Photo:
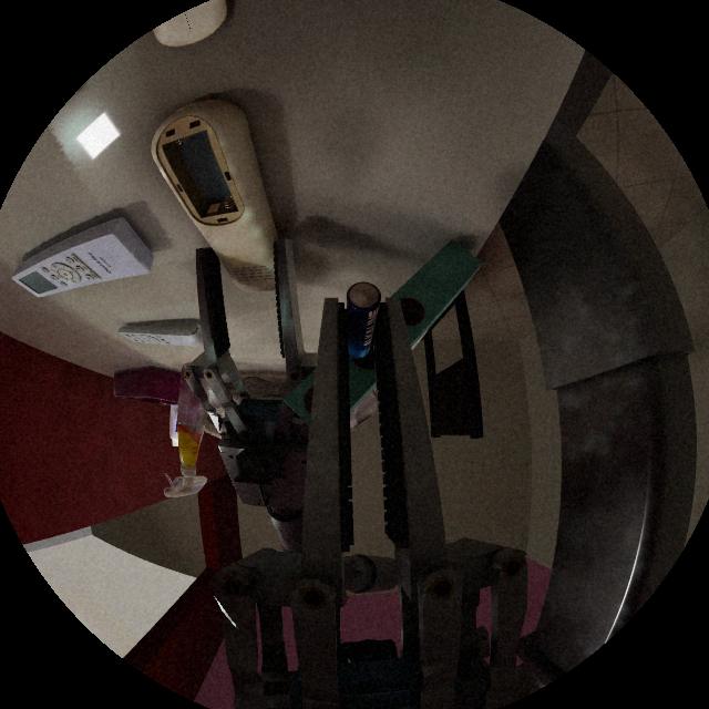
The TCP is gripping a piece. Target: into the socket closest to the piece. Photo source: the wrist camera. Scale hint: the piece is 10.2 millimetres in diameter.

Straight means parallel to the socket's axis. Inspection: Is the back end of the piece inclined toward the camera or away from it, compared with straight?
The back end is inclined 3° away from the camera.
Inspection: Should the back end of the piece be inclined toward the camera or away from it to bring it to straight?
The back end should be inclined 3° toward the camera.
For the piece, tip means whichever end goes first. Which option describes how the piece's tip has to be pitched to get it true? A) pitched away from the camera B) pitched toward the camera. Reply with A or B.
A
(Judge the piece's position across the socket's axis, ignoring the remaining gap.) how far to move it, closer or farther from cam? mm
farther, 3 mm
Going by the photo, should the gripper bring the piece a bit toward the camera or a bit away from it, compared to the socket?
A bit away from the camera, 3 mm.
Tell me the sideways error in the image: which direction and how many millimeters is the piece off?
Left, 5 mm
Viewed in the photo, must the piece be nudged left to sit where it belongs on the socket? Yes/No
No
